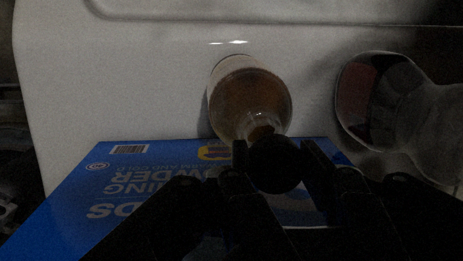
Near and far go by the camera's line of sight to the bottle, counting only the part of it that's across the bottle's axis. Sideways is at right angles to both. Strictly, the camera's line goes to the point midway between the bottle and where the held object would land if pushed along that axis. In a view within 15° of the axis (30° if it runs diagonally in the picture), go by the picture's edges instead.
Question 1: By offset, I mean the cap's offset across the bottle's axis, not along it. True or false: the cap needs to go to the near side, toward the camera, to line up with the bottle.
True
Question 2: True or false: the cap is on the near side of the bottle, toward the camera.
False
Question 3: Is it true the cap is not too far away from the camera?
No
